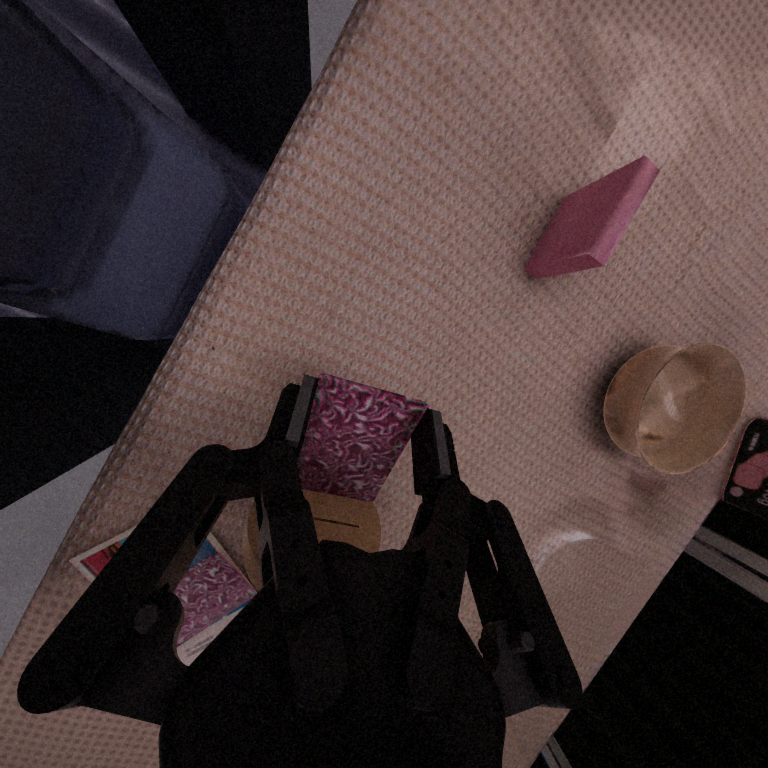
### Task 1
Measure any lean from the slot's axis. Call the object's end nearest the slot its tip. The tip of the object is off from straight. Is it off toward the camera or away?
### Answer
away

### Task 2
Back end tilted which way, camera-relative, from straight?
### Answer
Toward the camera.

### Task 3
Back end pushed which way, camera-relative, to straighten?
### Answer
Away from the camera.

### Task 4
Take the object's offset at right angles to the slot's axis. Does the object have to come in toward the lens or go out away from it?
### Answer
out

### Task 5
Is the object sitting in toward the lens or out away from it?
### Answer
in

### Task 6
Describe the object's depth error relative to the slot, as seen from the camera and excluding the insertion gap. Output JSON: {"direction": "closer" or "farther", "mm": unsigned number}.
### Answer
{"direction": "closer", "mm": 4.5}
